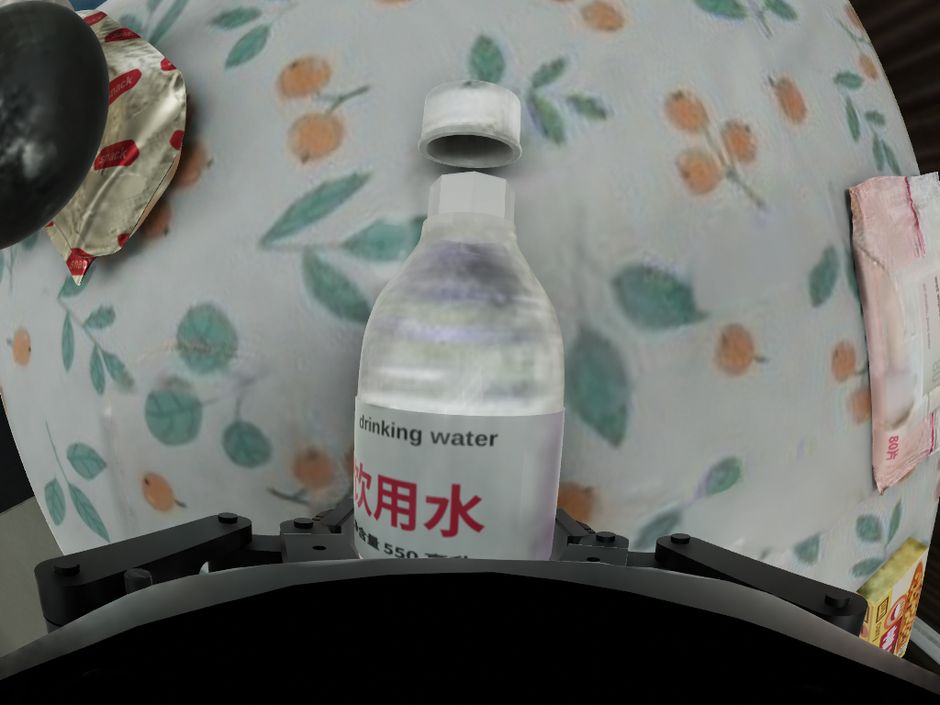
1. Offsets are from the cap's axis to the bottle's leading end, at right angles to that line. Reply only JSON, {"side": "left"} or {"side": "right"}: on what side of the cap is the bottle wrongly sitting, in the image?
{"side": "right"}
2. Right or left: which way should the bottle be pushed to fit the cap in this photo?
It should be pushed to the left.
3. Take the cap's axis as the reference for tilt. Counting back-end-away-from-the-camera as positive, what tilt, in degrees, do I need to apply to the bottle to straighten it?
6 degrees
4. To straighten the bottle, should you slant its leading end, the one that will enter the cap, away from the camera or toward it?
toward
